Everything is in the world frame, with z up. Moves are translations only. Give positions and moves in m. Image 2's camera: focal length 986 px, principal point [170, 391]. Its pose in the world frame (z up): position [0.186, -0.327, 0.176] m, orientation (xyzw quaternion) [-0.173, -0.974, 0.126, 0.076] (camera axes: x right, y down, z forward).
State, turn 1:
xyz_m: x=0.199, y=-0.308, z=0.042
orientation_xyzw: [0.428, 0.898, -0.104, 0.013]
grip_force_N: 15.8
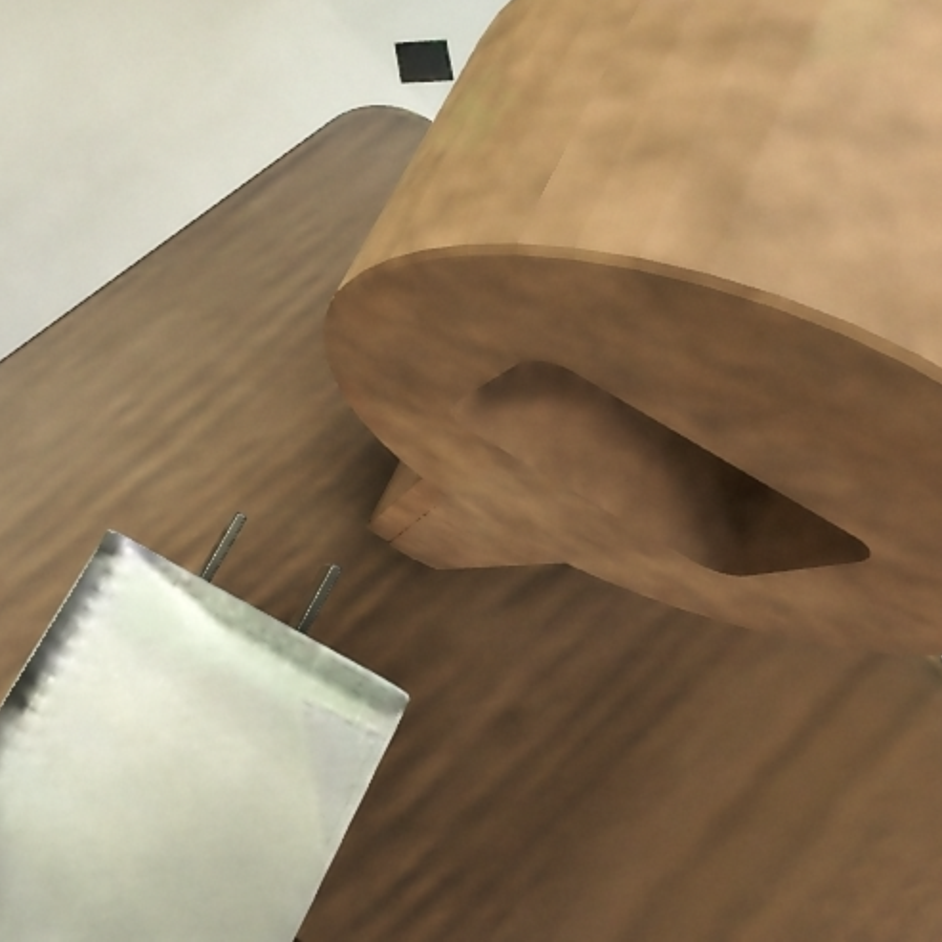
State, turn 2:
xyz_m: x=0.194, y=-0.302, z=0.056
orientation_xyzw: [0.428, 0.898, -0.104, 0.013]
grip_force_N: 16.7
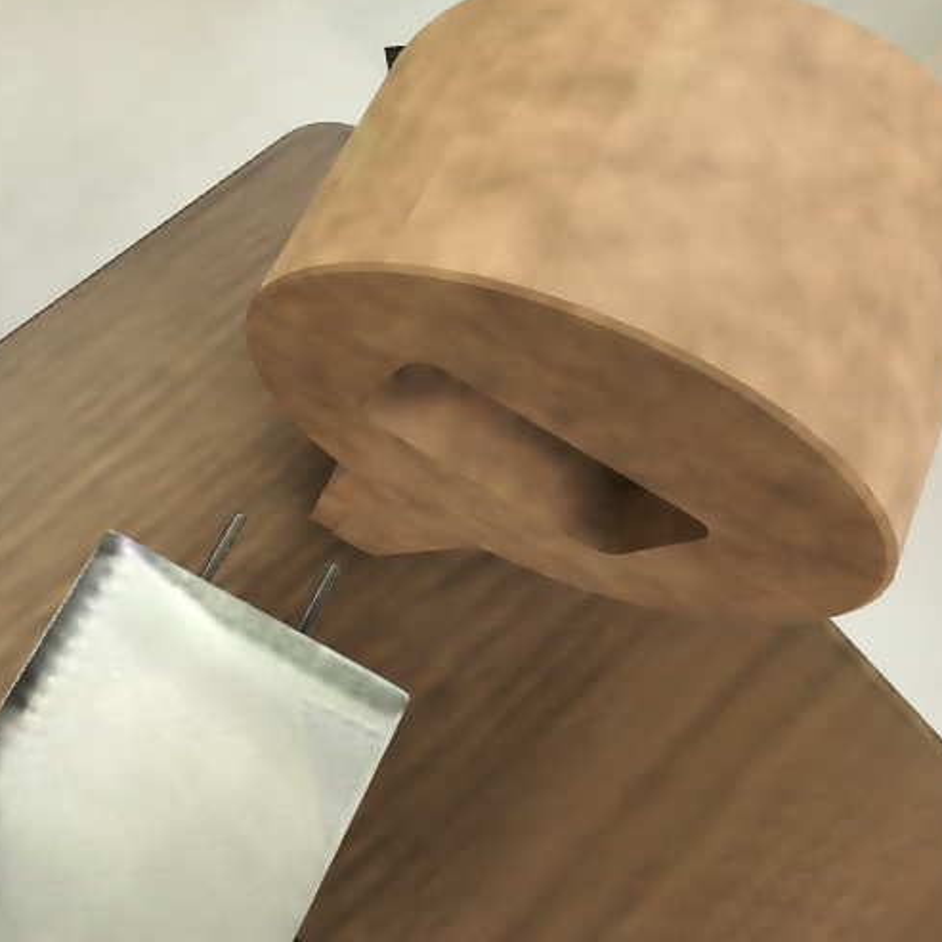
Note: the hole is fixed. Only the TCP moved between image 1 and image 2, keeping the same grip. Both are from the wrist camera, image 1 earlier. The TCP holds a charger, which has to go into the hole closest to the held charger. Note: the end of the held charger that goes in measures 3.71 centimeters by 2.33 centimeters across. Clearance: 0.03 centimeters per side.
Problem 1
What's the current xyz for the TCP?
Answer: x=0.194, y=-0.302, z=0.056
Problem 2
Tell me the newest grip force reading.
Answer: 16.7 N
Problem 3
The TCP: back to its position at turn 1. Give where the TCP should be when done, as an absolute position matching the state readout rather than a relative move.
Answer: x=0.199, y=-0.308, z=0.042
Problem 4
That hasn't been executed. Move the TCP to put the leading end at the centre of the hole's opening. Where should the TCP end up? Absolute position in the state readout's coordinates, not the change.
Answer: x=0.165, y=-0.300, z=0.060
